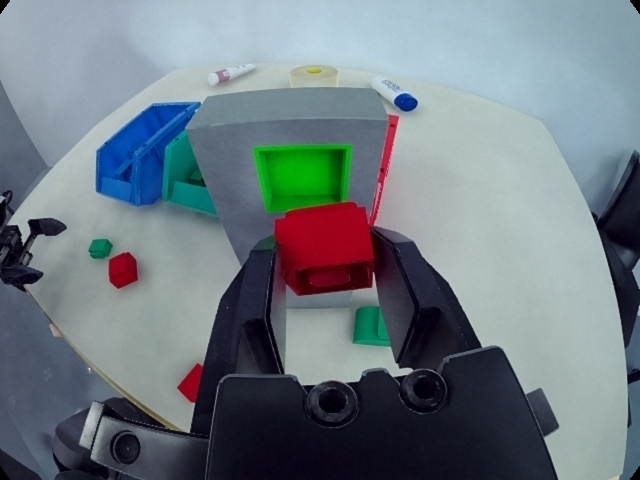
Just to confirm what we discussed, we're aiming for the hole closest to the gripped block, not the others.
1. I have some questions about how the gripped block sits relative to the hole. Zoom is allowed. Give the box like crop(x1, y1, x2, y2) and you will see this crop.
crop(170, 110, 410, 350)
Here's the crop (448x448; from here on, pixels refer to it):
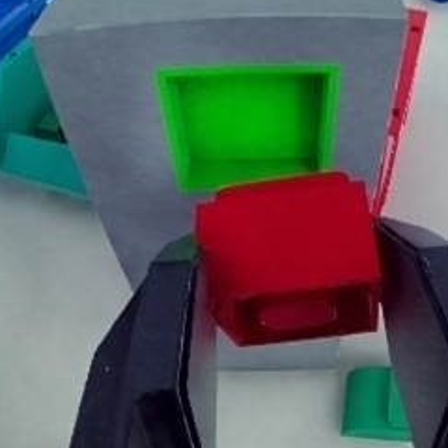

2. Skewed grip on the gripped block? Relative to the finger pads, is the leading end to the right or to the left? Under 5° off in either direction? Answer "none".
none

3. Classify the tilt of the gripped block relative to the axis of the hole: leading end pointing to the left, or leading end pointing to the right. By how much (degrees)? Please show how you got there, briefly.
Leading end at (288, 212)
20 mm back along its center line: (296, 302)
If it were straight, that would be at (292, 295)
The difference has a component of 4.8 px to the right
At about 5.32 px/mm, that's 4.8 / 5.32 = 0.9 mm
Its tail end leans asin(0.9 / 20) = 3° that way, so its leading end points to the left
So: 3° left

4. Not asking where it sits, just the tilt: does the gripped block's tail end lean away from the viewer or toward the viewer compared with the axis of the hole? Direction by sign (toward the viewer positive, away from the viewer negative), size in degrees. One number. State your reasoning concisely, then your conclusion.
If it were straight, the gripped block would be seen about 51° from end-on
It's seen about 59° from end-on
Its tail end leans 59 - 51 = 8° away from the viewer, so its leading end points toward the viewer
So: -8

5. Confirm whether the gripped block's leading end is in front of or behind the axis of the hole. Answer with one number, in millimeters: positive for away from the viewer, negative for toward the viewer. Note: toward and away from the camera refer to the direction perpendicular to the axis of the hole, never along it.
-0.8

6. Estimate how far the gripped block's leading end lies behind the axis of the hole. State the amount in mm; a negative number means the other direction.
-0.8

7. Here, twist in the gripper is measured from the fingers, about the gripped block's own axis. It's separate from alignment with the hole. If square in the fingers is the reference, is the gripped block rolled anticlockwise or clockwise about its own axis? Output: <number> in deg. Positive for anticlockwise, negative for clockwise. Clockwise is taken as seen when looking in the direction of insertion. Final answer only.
+9

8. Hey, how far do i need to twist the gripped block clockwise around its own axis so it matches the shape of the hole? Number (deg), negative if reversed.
+10

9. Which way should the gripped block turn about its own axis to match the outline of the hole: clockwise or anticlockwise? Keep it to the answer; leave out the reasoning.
clockwise

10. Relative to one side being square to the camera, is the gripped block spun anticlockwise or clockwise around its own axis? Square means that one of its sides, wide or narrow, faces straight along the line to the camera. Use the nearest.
anticlockwise
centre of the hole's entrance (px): (250, 134)
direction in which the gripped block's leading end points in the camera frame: [-0.06, -0.89, 0.46]
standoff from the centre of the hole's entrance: 25.3 mm
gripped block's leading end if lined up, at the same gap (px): (248, 215)
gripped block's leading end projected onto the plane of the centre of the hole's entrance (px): (285, 131)
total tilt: 9°
